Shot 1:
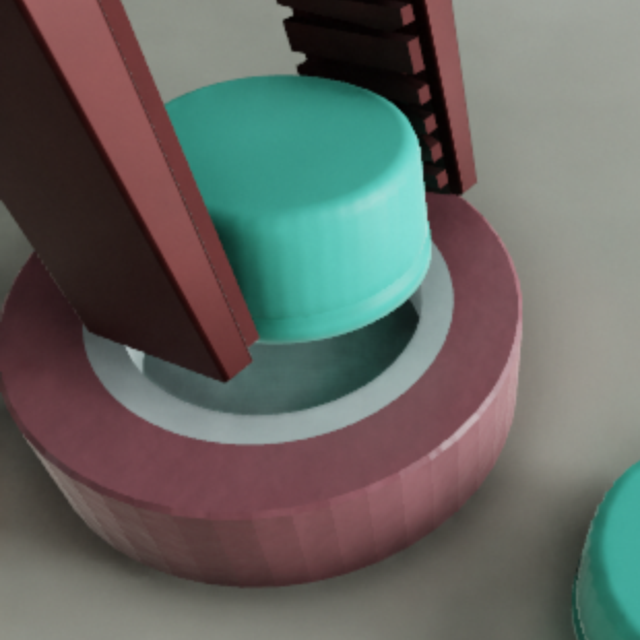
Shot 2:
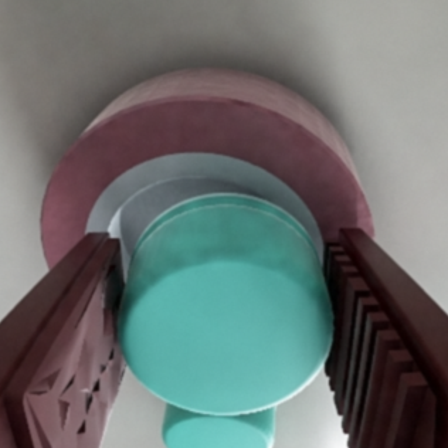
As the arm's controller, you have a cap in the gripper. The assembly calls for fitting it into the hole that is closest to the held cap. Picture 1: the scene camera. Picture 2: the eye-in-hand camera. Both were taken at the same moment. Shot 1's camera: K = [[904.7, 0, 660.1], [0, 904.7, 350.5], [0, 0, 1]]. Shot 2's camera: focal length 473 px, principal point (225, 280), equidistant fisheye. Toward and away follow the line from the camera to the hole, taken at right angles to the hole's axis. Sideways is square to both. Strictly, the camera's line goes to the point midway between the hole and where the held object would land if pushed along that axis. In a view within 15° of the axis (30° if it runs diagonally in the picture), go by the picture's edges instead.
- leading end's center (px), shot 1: (298, 254)
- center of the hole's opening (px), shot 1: (277, 298)
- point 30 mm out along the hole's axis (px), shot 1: (233, 108)
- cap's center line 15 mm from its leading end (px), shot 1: (277, 153)
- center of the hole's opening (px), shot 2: (201, 265)
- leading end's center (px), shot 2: (225, 281)
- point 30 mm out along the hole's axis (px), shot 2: (175, 399)
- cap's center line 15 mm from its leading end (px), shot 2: (225, 337)
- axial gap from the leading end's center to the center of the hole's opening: 4.5 mm
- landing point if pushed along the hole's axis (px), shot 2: (227, 266)
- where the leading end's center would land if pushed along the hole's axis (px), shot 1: (302, 277)

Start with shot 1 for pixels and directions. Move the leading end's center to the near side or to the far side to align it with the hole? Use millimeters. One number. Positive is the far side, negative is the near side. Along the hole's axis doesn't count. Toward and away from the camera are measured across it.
-3.0

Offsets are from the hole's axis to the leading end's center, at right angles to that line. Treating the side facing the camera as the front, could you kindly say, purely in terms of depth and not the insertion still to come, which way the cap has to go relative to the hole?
Toward the front

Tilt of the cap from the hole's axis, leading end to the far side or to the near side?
near side

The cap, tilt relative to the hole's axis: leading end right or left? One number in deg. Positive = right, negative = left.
0.1

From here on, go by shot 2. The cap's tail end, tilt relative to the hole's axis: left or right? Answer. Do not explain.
right

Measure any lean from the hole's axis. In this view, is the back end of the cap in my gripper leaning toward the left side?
No
